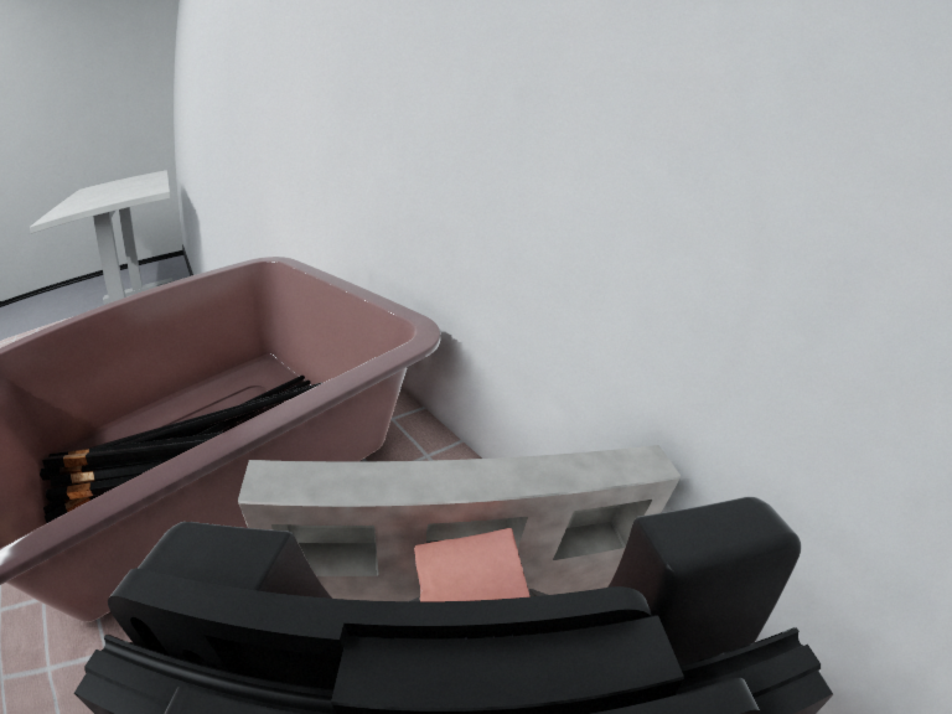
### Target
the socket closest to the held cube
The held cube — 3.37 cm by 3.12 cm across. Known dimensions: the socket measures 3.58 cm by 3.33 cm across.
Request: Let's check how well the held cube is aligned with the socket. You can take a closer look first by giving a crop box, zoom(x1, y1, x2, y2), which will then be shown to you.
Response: zoom(350, 450, 570, 670)
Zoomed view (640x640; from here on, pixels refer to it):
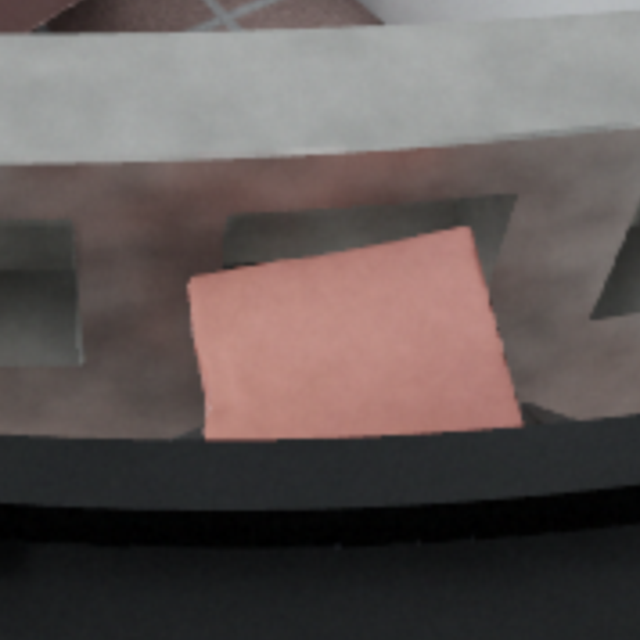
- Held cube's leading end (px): [341, 308]
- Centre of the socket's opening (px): [360, 283]
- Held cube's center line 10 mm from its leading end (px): [354, 377]
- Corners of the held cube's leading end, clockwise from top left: [185, 272], [469, 220], [474, 333], [230, 378]
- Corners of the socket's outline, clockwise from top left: [225, 213], [518, 192], [471, 336], [216, 359]
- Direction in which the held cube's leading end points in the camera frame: [-0.17, -0.58, 0.80]
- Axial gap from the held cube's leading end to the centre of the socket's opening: 3.3 mm
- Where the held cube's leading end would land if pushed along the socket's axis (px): [336, 287]

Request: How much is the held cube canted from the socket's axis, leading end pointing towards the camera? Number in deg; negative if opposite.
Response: 5

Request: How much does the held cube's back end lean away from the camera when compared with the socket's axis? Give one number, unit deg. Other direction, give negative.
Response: 5

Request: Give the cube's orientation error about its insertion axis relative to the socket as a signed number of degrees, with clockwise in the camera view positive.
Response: -13°

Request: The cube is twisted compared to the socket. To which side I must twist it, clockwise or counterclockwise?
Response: Clockwise

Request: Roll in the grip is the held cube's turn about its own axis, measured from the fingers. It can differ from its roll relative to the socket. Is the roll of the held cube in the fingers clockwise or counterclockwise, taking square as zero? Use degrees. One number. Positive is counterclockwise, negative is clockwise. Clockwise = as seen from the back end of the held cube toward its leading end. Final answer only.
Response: 3
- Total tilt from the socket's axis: 5 degrees
